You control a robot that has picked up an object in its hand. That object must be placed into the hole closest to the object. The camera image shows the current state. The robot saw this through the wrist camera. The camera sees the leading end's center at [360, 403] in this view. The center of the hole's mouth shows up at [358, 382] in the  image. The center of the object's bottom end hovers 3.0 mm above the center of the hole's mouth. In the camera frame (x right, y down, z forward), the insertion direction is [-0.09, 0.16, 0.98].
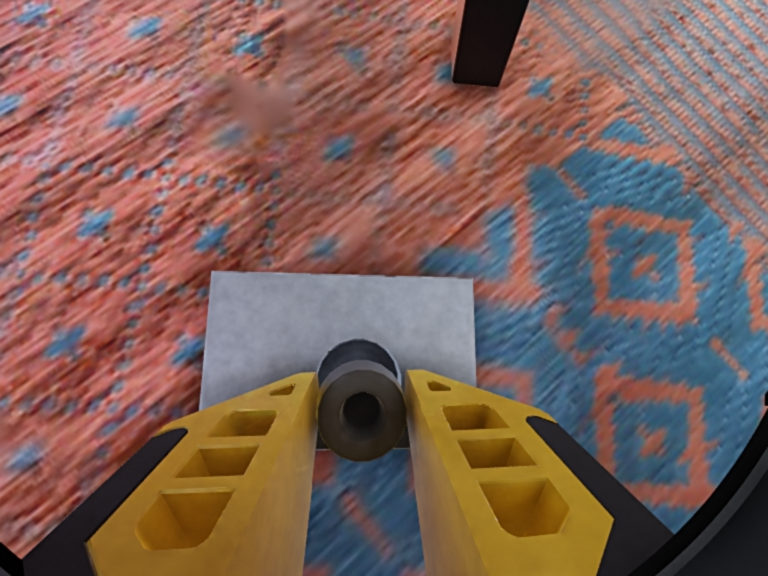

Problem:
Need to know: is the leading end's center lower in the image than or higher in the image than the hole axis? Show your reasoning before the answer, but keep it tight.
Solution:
Leading end at [360, 403], hole at [358, 382]
Gap along the axis ≈ 3.0 mm
Pushed straight in, it lands at [360, 402]
Its miss has a component of 19.8 px toward the bottom of the picture
Scale that way ≈ 3.42 px/mm
Offset = 19.8 / 3.42 = 5.8 mm
So: Lower
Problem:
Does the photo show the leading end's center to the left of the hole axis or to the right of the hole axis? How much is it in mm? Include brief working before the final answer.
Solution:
Leading end at [360, 403], hole at [358, 382]
Gap along the axis ≈ 3.0 mm
Pushed straight in, it lands at [360, 402]
Its miss has a component of 2.0 px to the right
Scale that way ≈ 3.31 px/mm
Offset = 2.0 / 3.31 = 0.6 mm
So: Right, 0.6 mm
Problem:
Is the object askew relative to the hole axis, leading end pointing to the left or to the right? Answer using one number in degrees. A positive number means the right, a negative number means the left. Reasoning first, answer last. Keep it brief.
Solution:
Leading end at [360, 403]
10 mm back along its center line: [362, 412]
If it were straight, that would be at [361, 409]
The difference has a component of 0.5 px to the right
At about 3.78 px/mm, that's 0.5 / 3.78 = 0.1 mm
Its back end leans asin(0.1 / 10) = 1° that way, so its leading end points to the left
So: -1
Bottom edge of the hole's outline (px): [358, 428]
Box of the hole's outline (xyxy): [314, 338, 401, 427]
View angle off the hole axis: 6°
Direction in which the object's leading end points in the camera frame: [-0.11, 0.09, 0.99]
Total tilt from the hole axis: 4°
